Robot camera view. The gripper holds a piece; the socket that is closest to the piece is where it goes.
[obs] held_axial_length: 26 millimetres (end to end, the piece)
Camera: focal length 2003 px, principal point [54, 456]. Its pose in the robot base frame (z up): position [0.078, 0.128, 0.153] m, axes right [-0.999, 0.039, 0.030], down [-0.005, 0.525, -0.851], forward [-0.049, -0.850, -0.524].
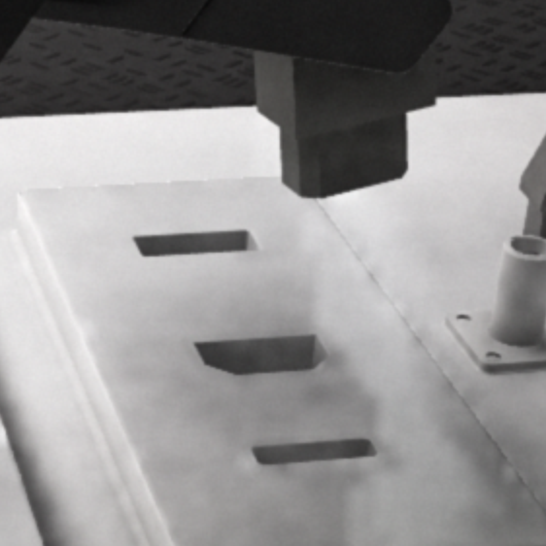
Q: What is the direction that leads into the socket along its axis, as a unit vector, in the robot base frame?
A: [0.00, 0.00, -1.00]
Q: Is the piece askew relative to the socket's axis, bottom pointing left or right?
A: Right
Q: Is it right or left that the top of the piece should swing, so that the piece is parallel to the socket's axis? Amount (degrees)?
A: Right, 8°
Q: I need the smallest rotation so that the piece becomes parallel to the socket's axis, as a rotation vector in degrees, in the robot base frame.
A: [-1, -8, 0]
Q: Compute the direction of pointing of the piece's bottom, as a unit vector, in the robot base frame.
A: [-0.13, 0.02, -0.99]
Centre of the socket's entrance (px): [264, 354]
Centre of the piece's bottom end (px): [348, 178]
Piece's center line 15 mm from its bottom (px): [344, 75]
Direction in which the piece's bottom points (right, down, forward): [0.10, 0.85, 0.51]
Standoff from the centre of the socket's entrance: 0.028 m
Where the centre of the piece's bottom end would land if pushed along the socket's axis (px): [327, 356]
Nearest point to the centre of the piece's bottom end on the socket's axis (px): [281, 176]
